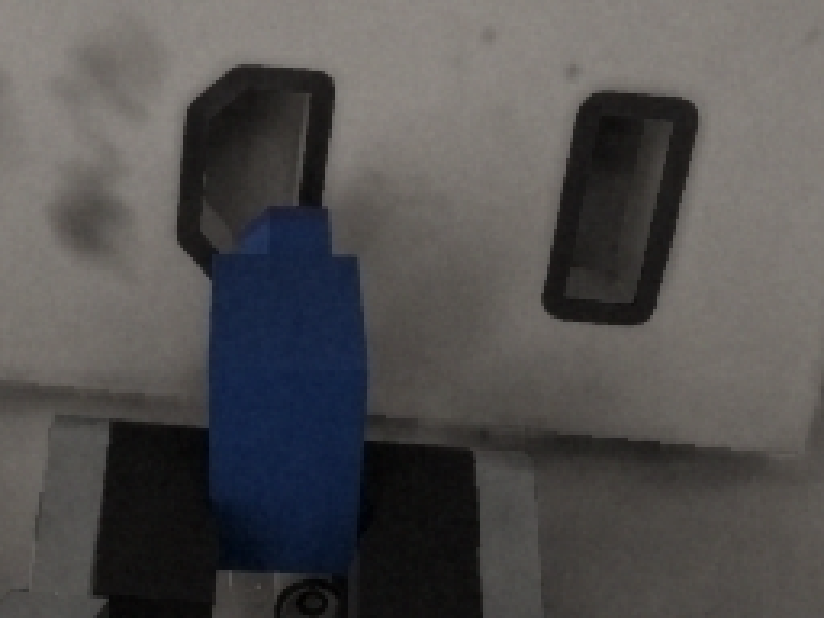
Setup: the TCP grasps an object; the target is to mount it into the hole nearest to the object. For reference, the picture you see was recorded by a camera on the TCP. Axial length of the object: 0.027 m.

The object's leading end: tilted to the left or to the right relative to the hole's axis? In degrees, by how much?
Right, 0.4 degrees
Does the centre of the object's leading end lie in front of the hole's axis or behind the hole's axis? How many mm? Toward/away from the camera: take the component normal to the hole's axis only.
Behind, 6.2 mm
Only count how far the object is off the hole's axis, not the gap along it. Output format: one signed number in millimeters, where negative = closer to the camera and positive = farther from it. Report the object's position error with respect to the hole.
6.2
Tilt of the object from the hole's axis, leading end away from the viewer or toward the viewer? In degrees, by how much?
Toward, 13.1 degrees
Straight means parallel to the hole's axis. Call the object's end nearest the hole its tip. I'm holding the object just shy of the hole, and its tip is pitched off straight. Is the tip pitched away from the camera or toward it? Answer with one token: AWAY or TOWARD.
TOWARD
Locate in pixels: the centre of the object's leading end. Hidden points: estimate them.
(282, 289)
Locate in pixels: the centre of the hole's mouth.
(252, 181)
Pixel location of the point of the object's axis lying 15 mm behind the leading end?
(283, 386)
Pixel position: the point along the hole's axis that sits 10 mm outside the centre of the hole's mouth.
(251, 211)
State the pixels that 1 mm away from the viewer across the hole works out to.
9.7
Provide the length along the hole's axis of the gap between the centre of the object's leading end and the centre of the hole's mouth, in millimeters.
14.5 mm
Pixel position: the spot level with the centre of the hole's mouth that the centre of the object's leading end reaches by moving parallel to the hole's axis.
(280, 240)
